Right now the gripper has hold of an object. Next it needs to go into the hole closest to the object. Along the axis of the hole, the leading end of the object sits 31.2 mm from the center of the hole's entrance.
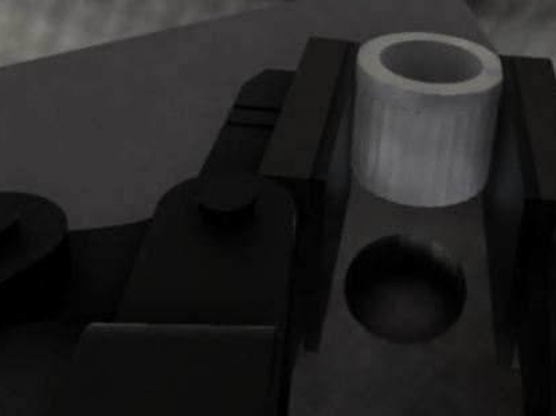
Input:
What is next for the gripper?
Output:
Tilt the object's rear end 22° toward the viewer, pivoting on its leading end. Then guide it straight in.
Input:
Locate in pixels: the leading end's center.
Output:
[419, 171]
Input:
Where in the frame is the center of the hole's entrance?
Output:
[405, 286]
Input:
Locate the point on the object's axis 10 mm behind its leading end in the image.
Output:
[426, 106]
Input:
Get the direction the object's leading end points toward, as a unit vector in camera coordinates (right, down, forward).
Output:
[-0.11, 0.89, 0.44]
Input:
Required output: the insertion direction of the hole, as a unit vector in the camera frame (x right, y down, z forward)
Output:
[-0.10, 0.66, 0.74]
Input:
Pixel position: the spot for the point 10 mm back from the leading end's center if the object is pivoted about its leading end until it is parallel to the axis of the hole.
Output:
[424, 124]
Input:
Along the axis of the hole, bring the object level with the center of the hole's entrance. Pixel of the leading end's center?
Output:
[406, 286]
